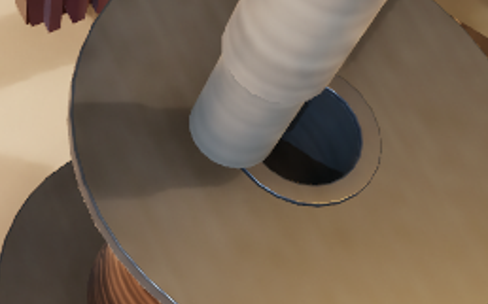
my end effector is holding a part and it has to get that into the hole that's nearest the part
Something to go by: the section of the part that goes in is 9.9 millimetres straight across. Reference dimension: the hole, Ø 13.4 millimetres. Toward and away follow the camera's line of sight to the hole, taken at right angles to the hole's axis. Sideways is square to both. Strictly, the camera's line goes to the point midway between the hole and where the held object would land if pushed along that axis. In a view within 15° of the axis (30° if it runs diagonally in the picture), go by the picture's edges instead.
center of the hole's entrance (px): (303, 130)
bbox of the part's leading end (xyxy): [187, 94, 272, 171]
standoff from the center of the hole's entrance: 2.9 mm
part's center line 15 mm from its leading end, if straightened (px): (268, 71)
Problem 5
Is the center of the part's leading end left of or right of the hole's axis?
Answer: left
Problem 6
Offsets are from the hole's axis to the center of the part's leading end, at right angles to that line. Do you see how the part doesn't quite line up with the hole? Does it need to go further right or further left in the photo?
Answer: It needs to go further right.
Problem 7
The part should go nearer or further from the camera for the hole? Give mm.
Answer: Further, 7.6 mm.
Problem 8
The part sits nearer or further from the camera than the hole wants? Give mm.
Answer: Nearer, 7.6 mm.
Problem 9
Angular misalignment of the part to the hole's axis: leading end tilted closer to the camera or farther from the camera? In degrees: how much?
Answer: 0°
